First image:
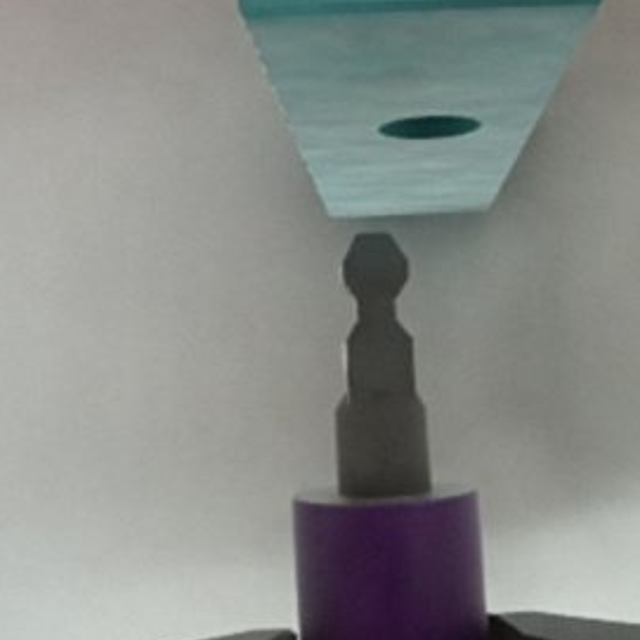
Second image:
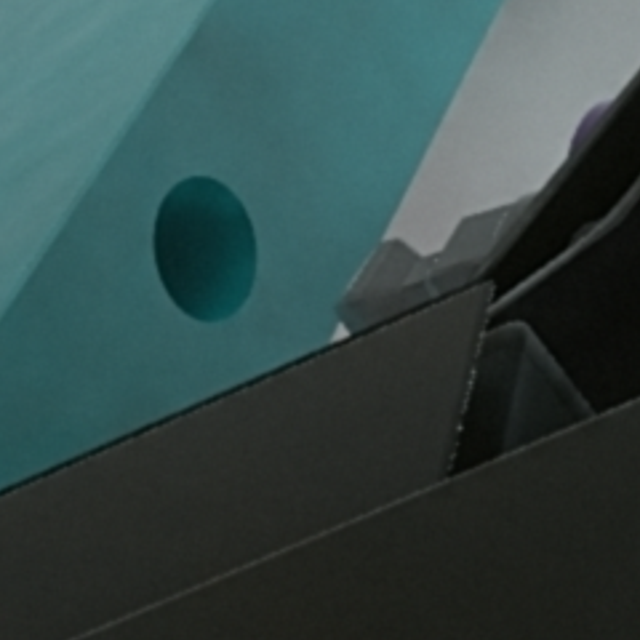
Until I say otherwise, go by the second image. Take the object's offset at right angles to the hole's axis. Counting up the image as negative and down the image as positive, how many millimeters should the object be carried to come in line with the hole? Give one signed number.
-7.3 mm
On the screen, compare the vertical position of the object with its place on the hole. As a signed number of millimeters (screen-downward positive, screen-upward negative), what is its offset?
+7.3 mm
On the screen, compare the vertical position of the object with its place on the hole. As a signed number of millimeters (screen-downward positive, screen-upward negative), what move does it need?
-7.3 mm
